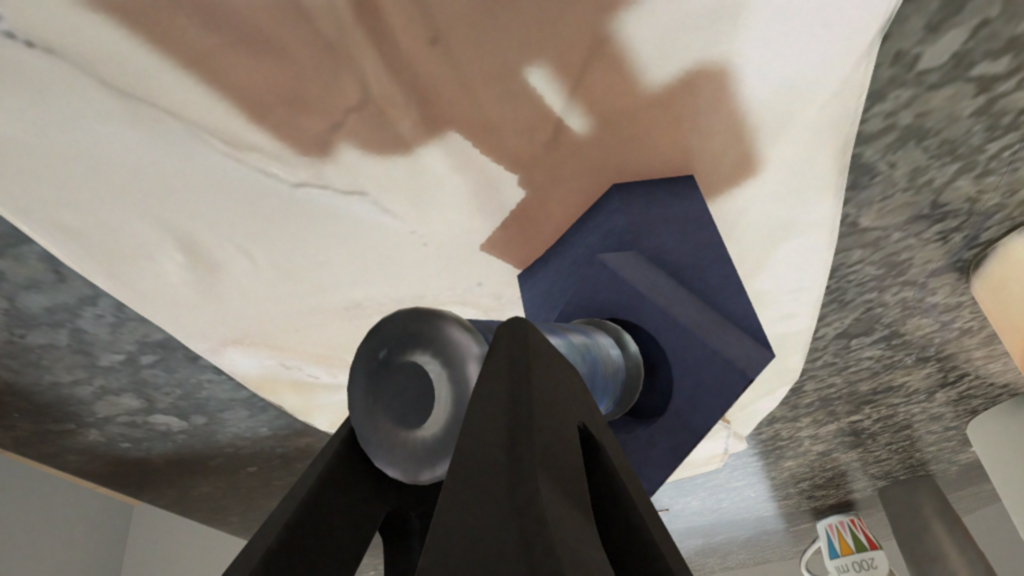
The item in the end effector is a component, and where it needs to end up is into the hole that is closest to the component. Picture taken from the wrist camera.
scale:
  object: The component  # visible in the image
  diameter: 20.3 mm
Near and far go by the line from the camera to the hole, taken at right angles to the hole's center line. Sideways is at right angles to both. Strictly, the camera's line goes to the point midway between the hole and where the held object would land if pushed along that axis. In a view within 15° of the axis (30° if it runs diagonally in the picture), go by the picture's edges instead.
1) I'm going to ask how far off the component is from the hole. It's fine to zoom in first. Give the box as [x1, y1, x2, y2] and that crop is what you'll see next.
[240, 66, 750, 576]
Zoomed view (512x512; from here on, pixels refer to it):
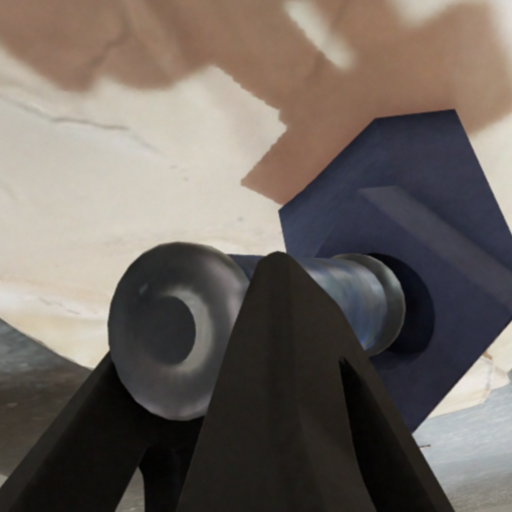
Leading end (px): (356, 305)
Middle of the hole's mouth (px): (376, 311)
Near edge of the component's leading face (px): (401, 283)
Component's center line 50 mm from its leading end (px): (210, 324)
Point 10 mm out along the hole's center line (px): (355, 322)
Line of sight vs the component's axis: 22 degrees
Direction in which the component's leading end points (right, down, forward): [0.49, 0.07, 0.87]
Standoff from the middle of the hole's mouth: 4.8 mm
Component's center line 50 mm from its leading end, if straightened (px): (192, 383)
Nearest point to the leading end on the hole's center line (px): (366, 316)
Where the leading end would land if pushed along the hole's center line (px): (366, 300)

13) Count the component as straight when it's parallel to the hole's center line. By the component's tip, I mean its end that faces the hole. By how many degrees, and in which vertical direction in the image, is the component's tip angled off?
6° down

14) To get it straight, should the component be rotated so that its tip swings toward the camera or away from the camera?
Toward the camera

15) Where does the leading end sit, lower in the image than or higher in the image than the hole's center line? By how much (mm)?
Higher, 2.9 mm

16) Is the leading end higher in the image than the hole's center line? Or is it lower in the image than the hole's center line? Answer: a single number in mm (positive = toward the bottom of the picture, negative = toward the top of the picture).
-2.9

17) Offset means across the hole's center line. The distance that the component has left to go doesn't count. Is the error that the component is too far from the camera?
Yes

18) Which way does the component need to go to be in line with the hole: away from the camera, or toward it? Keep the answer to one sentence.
It needs to go toward the camera.
